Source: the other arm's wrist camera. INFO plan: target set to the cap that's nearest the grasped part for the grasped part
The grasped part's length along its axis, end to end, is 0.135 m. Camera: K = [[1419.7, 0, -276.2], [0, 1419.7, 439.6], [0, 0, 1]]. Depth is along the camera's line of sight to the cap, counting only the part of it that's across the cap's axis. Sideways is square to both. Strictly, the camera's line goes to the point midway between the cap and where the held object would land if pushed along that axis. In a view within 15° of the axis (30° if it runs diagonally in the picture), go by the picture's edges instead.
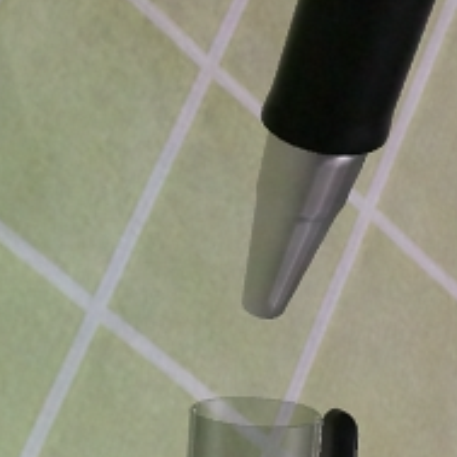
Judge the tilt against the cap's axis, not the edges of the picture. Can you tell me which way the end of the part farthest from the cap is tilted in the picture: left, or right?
Right

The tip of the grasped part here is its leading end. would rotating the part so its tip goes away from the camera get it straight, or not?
no

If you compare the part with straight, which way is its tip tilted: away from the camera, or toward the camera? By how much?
Away from the camera, 22.2 degrees

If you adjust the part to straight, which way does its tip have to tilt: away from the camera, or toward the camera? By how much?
Toward the camera, 22.2 degrees
